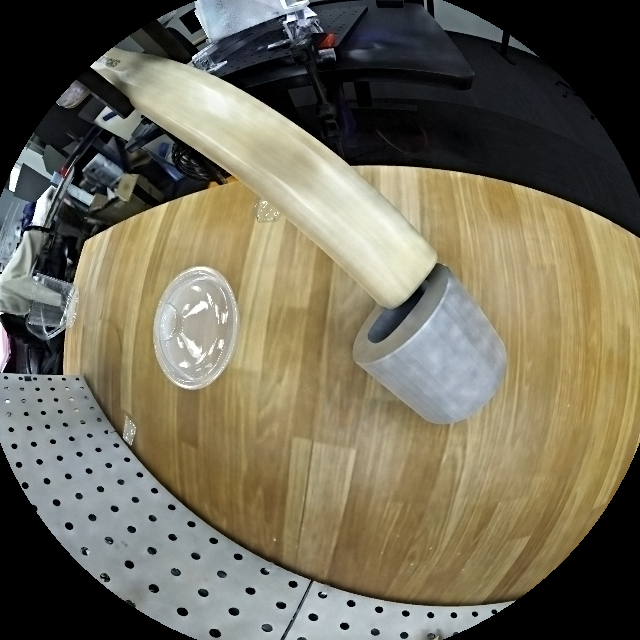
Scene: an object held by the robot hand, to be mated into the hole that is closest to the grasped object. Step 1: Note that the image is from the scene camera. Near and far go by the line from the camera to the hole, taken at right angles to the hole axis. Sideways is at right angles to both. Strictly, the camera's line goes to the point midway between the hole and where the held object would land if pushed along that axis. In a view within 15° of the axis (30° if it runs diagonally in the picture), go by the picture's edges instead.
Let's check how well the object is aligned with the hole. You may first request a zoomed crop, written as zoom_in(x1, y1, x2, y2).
zoom_in(150, 120, 480, 450)
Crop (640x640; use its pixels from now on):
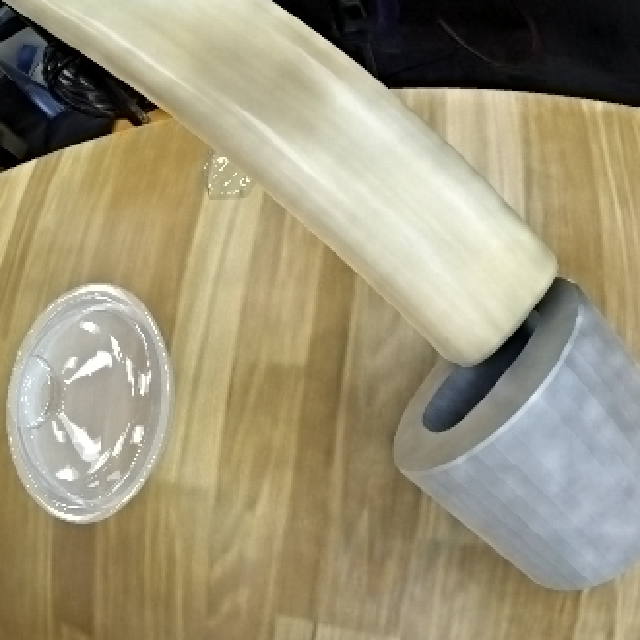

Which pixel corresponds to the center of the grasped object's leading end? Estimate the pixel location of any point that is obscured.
[504, 312]

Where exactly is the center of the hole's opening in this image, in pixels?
[478, 368]

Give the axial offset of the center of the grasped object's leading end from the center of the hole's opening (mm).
2 mm

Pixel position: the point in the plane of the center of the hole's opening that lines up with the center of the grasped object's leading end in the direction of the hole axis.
[512, 320]

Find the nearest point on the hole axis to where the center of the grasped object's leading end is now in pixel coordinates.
[470, 359]

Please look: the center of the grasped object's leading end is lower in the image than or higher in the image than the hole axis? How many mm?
higher, 10 mm

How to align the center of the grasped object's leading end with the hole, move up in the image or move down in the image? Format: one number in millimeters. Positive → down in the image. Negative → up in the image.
+10

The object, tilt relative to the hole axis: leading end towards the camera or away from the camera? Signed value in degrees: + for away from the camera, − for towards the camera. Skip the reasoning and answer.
+5
